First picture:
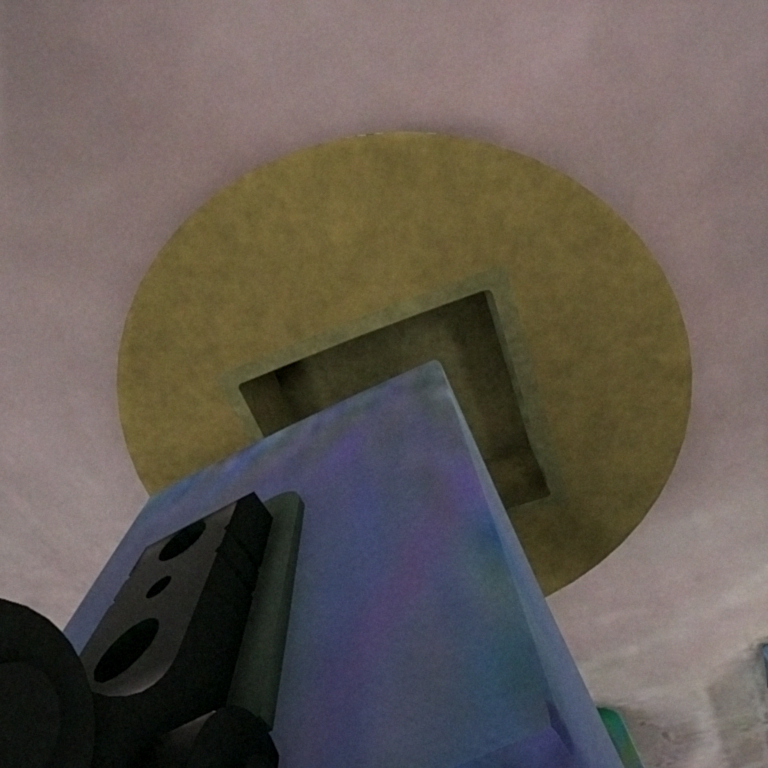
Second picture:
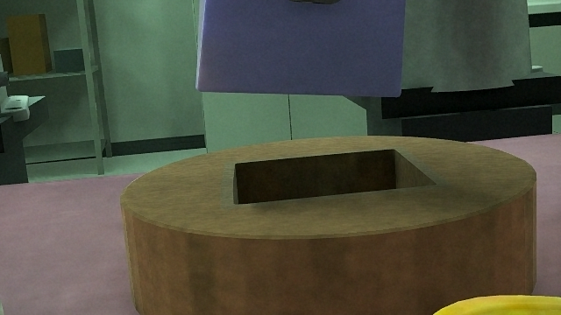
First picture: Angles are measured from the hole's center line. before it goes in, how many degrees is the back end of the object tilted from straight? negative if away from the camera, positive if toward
+8°
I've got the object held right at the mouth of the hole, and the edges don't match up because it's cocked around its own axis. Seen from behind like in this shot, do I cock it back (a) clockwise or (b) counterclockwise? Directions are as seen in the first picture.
a
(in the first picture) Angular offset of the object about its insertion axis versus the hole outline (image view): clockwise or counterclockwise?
counterclockwise
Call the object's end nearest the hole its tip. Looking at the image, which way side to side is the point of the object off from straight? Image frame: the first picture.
Left
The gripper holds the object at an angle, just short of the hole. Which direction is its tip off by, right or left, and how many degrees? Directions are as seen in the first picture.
Left, 3 degrees
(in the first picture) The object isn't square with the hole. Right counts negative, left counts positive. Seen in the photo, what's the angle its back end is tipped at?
-3°
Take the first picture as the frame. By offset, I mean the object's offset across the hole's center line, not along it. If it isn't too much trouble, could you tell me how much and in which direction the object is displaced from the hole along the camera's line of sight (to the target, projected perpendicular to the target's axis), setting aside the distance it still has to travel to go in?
6.6 mm away from the camera
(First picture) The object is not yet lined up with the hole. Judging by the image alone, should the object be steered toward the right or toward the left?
Toward the right
